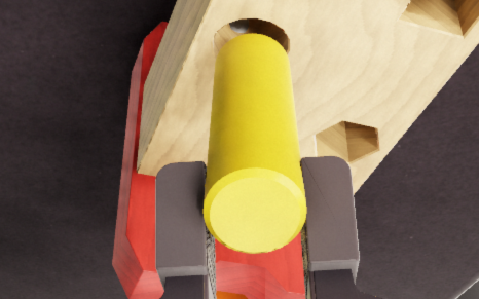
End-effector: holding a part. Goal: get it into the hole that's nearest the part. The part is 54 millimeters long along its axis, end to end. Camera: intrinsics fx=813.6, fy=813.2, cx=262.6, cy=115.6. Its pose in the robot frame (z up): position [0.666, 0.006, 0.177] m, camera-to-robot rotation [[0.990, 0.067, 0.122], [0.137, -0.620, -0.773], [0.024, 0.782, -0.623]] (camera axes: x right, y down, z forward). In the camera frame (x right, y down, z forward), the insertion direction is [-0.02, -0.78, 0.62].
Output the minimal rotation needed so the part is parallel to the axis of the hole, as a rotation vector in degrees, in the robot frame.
[23, 3, 0]
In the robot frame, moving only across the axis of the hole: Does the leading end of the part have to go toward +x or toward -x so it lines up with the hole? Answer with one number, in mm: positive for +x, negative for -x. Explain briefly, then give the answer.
Move to the right ≈ -0.3 mm, along [0.99, 0.14, 0.00]
Move further from the camera ≈ 0.1 mm, along [0.14, -0.99, 0.00]
x: -0.3 × 0.99 + 0.1 × 0.14 = -0.3 mm
So: -0.3
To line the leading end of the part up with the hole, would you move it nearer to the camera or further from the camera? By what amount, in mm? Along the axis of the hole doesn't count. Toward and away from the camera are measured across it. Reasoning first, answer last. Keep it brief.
Leading end at (252, 66), hole at (250, 46)
Gap along the axis ≈ 5.8 mm
Pushed straight in, it lands at (251, 46)
Its miss has a component of 0.4 px nearer to the camera
Scale that way ≈ 3.24 px/mm
Offset = 0.4 / 3.24 = 0.1 mm
So: 0.1 mm further
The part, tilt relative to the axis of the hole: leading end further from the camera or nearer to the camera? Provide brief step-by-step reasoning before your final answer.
If it were straight, the part would be seen about 48° from end-on
It's seen about 24° from end-on
Its tail end leans 48 - 24 = 24° nearer to the camera, so its leading end points further from the camera
So: further
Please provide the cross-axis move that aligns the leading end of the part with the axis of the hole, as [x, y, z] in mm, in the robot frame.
[-0.3, -0.2, 0.0]
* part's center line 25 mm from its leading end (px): (253, 123)
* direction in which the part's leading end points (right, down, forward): [-0.02, -0.47, 0.88]
